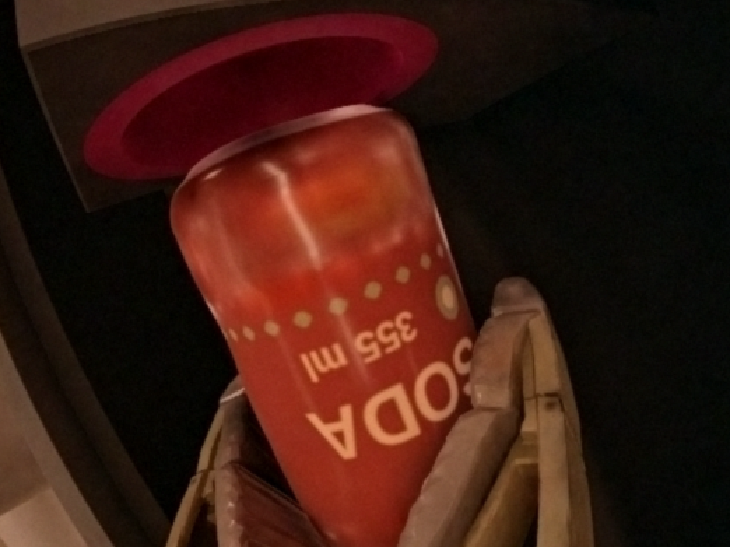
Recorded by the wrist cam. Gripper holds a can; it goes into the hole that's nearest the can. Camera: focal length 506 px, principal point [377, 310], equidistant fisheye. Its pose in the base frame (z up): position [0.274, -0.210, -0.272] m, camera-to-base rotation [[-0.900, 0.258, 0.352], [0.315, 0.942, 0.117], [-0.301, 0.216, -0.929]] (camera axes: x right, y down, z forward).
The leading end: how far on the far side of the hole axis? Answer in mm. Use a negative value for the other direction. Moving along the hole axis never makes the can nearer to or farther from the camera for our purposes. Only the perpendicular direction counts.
16
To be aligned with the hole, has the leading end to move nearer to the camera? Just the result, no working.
Yes
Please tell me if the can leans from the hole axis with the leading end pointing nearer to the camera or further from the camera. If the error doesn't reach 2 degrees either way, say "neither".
Nearer
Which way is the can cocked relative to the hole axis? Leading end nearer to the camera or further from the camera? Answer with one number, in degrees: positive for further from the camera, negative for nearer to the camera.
-4
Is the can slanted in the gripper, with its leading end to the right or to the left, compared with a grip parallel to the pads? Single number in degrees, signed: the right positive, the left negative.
1
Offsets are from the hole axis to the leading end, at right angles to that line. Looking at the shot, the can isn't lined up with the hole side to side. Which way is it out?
Right
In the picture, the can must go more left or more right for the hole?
More left
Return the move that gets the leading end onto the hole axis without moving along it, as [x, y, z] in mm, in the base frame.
[-5.9, 0.0, 14.9]
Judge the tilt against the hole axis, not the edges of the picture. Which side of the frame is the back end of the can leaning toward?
Right
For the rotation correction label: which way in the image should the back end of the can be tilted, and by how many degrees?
Left, 3°
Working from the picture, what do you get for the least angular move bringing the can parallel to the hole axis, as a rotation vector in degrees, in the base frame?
[5, 0, -1]
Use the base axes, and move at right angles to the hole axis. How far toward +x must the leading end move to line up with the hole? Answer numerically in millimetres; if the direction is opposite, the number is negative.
-6
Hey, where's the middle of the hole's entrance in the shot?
[263, 109]
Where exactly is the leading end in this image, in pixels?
[278, 142]
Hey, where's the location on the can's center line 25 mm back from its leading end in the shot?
[313, 231]
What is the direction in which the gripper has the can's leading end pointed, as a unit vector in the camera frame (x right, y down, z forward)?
[-0.35, -0.92, -0.19]
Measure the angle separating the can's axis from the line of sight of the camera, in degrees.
79
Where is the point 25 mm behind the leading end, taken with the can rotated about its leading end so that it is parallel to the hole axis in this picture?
[308, 232]
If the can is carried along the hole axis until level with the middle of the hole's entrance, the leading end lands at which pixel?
[273, 126]
